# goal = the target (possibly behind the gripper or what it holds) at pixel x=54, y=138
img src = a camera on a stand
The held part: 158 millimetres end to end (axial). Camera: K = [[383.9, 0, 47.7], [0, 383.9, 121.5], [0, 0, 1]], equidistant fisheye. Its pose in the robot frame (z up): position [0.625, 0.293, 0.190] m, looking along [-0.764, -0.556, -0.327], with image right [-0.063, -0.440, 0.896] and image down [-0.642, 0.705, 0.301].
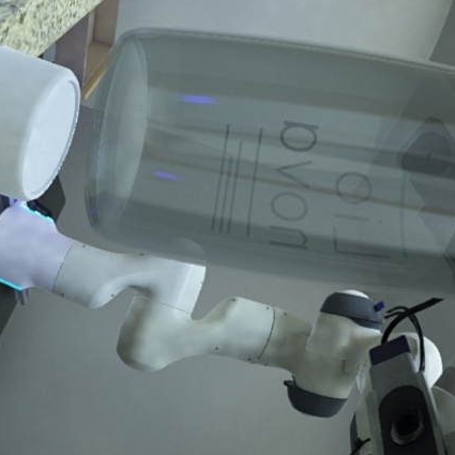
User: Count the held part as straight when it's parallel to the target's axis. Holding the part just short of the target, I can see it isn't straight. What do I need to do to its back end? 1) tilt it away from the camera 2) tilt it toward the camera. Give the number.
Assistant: 1
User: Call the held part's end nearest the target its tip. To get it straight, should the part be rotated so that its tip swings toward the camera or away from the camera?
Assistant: Toward the camera
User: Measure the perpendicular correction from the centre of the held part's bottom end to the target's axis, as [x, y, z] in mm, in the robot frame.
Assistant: [4.6, 11.0, 0.0]
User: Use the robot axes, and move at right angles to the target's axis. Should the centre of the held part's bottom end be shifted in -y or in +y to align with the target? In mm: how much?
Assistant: +y, 11.0 mm
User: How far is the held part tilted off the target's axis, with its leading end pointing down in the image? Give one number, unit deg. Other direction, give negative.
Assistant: 9
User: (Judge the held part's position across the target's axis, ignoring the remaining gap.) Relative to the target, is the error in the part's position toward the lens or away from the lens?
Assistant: Away from the lens
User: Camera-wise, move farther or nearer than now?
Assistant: Nearer
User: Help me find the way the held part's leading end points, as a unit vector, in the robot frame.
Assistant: [-0.17, 0.08, -0.98]
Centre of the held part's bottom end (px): (118, 133)
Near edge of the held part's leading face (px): (87, 121)
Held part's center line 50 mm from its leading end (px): (309, 162)
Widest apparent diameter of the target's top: 136 px
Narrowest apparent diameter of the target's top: 42 px
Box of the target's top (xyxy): [21, 73, 81, 202]
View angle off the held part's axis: 77°
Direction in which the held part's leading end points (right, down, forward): [-0.90, -0.13, 0.41]
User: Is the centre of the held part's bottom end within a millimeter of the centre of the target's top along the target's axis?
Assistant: No
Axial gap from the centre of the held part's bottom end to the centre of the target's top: 12.8 mm
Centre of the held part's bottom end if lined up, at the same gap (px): (104, 155)
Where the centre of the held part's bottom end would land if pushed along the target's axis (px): (73, 118)
